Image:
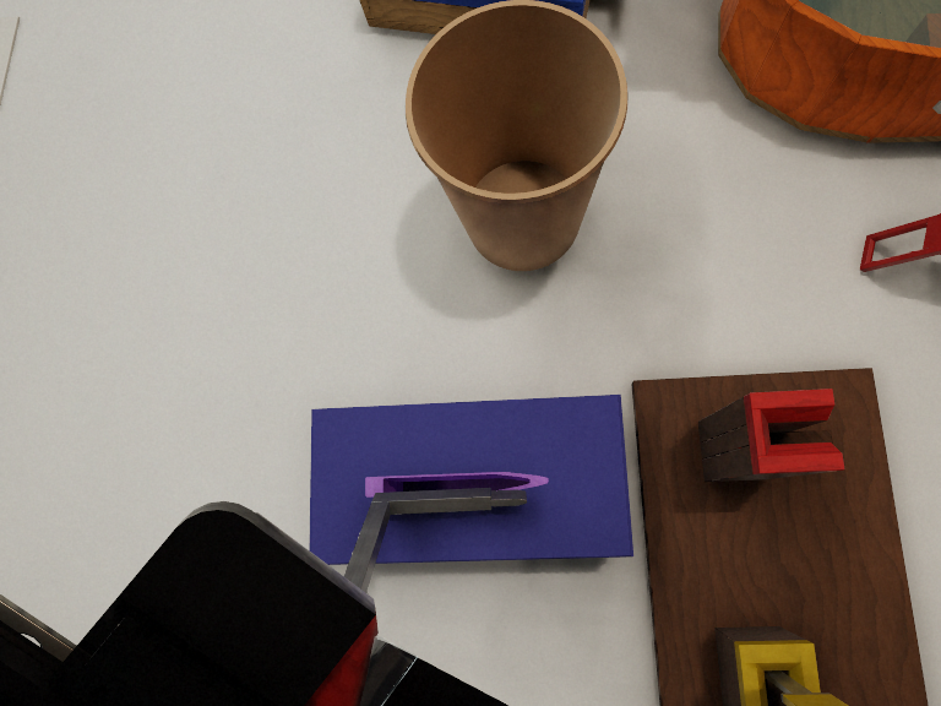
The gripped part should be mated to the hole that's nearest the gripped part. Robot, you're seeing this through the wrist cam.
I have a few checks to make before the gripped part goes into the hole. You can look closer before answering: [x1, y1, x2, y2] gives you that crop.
[210, 276, 640, 706]
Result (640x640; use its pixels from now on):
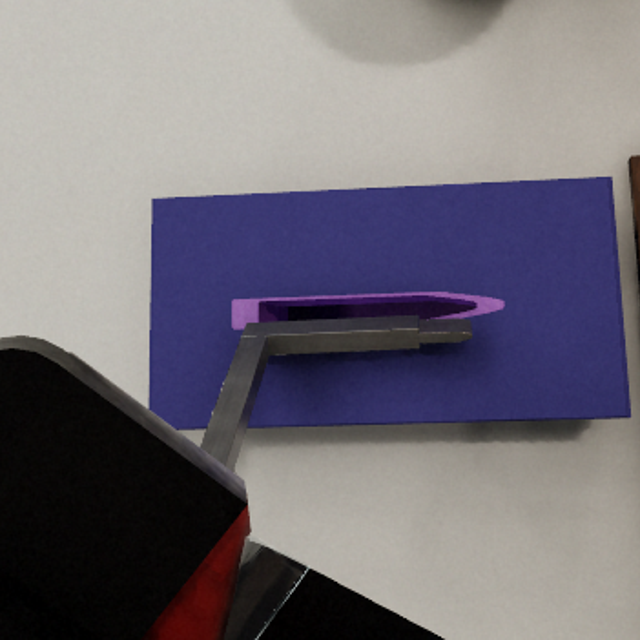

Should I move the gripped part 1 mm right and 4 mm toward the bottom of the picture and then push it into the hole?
Not yet. That move goes the wrong way. Tilt the gripped part's tail end 3° left and 27° toward the top of the picture, pivoting on its leading end. Shift the gripped part 1 mm right and 4 mm toward the top of the picture. Then push it straight in.
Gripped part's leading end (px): (358, 327)
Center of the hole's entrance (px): (366, 309)
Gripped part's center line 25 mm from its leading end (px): (350, 382)
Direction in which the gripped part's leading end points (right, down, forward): [0.03, -0.25, 0.97]

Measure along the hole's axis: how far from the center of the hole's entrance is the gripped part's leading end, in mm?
Unclear from nearly end-on: about 2 to 28 mm. A side view would help.
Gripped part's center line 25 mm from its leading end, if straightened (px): (342, 325)
